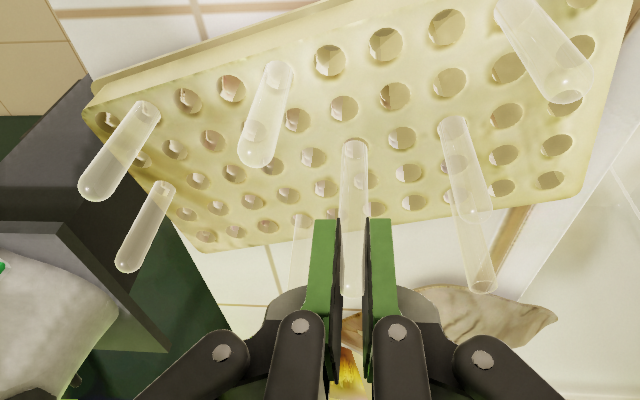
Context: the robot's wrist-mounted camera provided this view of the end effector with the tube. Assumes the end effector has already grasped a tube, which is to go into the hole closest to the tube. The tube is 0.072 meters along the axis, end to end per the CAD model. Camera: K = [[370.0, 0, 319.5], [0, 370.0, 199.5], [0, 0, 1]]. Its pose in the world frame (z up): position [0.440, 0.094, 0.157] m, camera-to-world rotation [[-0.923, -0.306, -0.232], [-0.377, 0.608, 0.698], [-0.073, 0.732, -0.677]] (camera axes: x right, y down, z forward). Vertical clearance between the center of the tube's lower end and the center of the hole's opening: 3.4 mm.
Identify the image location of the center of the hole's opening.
(355, 148)
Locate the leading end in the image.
(354, 149)
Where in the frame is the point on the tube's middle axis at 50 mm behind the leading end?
(352, 240)
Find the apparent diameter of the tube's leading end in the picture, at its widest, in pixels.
25 px
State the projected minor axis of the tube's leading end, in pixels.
20 px
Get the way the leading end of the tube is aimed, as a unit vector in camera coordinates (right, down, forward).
[0.07, -0.74, 0.67]
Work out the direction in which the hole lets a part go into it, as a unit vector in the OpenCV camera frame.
[0.07, -0.73, 0.68]
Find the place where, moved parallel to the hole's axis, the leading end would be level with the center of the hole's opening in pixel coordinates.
(354, 144)
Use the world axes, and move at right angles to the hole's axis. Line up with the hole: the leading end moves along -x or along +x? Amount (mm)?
-x, 1.2 mm
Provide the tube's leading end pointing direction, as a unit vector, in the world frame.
[0.00, -0.01, -1.00]
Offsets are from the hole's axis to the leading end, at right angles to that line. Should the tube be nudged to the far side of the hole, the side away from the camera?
Yes
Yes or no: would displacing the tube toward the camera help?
No
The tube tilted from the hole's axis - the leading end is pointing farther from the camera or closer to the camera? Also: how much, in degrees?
0 degrees
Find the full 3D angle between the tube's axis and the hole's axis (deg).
0 degrees
